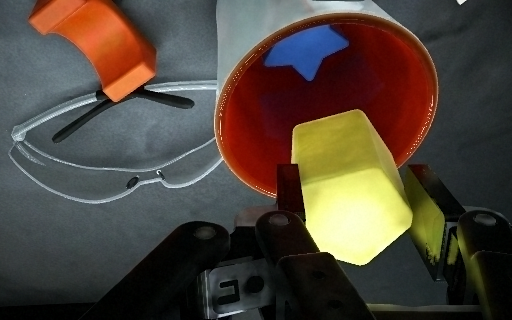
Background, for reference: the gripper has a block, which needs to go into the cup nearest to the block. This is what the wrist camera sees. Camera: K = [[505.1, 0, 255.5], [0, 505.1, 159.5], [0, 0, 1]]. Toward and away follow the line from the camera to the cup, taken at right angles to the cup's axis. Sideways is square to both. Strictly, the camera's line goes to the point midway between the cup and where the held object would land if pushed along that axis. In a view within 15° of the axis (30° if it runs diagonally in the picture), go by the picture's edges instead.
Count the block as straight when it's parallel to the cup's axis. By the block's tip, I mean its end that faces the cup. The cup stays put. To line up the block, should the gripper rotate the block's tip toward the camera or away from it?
Rotate the tip 10.5° toward the camera.
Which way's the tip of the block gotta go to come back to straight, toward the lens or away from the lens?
Toward
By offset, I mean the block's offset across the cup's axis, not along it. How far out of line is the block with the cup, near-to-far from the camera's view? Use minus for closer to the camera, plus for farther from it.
+7.0 mm
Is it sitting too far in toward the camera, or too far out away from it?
Too far out away from it
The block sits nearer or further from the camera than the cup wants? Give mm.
Further, 7.0 mm.
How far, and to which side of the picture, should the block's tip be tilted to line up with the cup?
5.4° to the left
